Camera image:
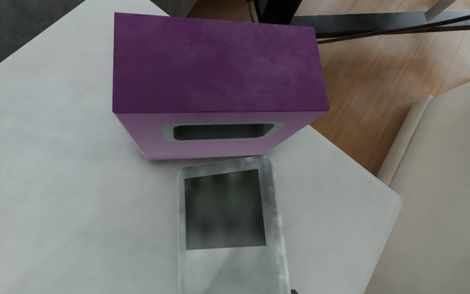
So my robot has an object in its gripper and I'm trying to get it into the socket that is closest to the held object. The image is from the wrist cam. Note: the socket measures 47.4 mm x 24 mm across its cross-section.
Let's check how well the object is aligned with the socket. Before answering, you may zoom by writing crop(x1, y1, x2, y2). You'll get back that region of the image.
crop(60, 24, 330, 294)
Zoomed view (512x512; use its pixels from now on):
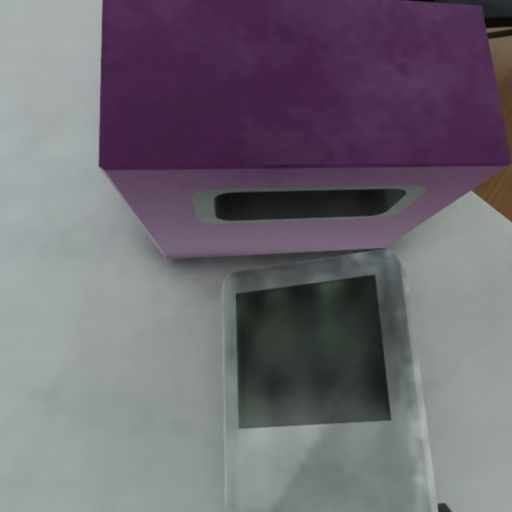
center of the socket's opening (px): (309, 205)
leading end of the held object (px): (314, 265)
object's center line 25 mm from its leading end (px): (322, 375)
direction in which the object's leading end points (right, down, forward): [-0.08, -0.95, 0.29]
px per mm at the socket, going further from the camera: 1.1
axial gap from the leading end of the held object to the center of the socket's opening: 0.0166 m
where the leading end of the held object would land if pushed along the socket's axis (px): (308, 198)
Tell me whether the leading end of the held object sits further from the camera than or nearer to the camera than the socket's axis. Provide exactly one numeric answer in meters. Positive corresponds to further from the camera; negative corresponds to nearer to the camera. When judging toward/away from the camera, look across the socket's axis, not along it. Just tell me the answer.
-0.0061
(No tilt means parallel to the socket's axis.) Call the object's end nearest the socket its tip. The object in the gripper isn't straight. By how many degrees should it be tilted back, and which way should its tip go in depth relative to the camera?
4°, tip toward the camera
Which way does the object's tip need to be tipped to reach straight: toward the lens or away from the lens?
Toward the lens, by 4°.
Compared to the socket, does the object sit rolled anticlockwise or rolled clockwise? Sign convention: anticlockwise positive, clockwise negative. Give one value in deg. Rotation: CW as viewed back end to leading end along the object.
28
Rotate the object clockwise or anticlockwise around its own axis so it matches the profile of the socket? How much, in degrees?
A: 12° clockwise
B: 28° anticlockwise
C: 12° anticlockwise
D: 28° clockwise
D
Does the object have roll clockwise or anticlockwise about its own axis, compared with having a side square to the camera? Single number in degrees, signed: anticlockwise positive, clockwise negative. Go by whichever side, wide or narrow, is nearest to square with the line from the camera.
18
